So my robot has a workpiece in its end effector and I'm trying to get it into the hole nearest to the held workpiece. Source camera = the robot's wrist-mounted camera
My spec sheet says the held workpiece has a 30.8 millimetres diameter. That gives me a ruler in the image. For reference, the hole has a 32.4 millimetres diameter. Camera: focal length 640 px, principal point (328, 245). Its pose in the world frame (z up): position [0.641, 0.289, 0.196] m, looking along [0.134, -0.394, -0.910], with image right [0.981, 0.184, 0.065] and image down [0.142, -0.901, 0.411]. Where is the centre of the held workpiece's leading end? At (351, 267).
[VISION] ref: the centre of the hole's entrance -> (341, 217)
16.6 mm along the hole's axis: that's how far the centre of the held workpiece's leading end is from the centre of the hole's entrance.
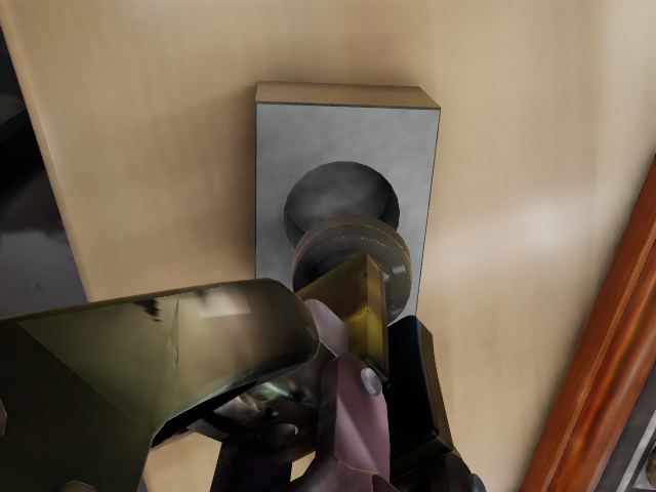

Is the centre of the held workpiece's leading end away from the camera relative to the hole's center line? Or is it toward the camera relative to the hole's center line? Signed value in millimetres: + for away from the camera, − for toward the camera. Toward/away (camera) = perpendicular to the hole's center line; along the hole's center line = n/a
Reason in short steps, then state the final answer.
Leading end at (351, 267), hole at (341, 217)
Gap along the axis ≈ 16.6 mm
Pushed straight in, it lands at (345, 241)
Its miss has a component of 24.9 px away from the camera
Scale that way ≈ 3.26 px/mm
Offset = 24.9 / 3.26 = 7.6 mm
So: 7.6
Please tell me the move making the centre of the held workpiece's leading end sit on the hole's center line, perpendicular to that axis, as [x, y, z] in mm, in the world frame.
[-2.6, 7.2, 0.0]
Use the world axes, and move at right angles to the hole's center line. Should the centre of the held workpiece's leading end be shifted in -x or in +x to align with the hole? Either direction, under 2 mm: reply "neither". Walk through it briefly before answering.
Move right ≈ 0.4 mm, along [0.92, 0.39, 0.00]
Move away from the camera ≈ -7.6 mm, along [0.39, -0.92, 0.00]
x: 0.4 × 0.92 + -7.6 × 0.39 = -2.6 mm
So: -x
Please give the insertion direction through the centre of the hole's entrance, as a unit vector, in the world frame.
[0.00, 0.00, -1.00]
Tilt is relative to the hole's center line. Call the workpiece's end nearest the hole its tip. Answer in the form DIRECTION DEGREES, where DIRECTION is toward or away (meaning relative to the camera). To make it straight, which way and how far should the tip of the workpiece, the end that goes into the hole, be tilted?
away 2
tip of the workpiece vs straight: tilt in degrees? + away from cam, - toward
-2°
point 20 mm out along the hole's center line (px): (348, 246)
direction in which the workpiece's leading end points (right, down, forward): [0.03, -0.47, 0.88]
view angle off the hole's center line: 22 degrees
